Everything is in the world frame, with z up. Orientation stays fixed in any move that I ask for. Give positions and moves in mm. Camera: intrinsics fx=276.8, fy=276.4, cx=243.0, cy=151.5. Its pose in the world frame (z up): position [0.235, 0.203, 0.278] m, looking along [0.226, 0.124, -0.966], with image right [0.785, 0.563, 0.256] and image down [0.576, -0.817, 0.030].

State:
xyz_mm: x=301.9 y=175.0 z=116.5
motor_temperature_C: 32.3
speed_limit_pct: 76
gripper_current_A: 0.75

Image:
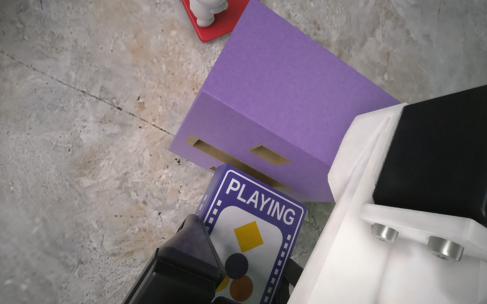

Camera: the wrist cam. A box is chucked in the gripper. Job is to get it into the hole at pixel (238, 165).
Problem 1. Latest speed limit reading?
76%
